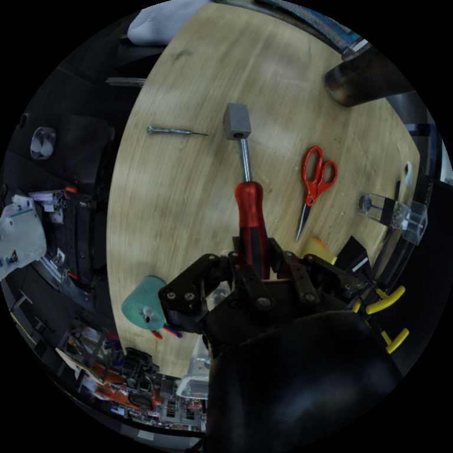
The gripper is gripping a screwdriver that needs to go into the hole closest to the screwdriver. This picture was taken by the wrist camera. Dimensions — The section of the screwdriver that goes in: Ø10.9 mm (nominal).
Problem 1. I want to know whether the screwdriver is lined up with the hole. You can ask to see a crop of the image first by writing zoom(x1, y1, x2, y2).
zoom(190, 110, 290, 210)
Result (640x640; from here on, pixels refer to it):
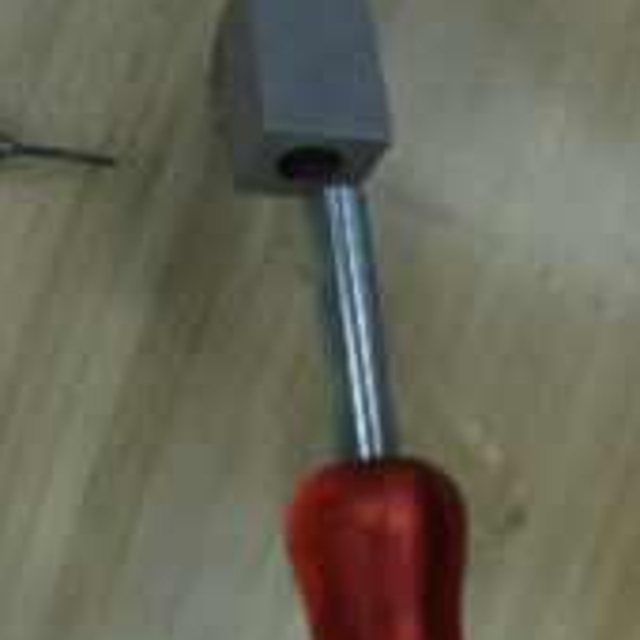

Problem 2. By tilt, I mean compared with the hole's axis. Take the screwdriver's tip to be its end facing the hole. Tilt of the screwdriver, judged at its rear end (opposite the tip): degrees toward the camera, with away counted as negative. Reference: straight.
-2°

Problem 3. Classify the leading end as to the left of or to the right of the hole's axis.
right

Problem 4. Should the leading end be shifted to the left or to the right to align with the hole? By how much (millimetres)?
left, 3.2 mm

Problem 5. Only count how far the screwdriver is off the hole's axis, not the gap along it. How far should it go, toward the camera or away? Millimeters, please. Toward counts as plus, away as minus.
+6.7 mm

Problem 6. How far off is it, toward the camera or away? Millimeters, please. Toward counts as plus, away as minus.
-6.7 mm

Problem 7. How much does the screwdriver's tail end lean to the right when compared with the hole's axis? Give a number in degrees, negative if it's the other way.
1

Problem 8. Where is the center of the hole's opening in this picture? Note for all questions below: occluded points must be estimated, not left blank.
(309, 164)

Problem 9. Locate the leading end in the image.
(332, 198)

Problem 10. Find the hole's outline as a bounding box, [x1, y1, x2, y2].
[274, 146, 343, 181]

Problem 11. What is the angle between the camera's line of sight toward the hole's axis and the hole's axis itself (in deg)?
59°

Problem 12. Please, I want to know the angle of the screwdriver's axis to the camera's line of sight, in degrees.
62°

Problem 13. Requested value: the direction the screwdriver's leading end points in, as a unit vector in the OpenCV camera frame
[-0.09, -0.99, -0.04]

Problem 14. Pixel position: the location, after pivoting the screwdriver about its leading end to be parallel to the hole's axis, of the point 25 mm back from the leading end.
(349, 329)

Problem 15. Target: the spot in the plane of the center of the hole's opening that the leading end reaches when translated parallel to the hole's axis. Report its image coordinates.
(330, 182)

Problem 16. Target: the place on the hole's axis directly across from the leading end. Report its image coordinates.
(311, 181)
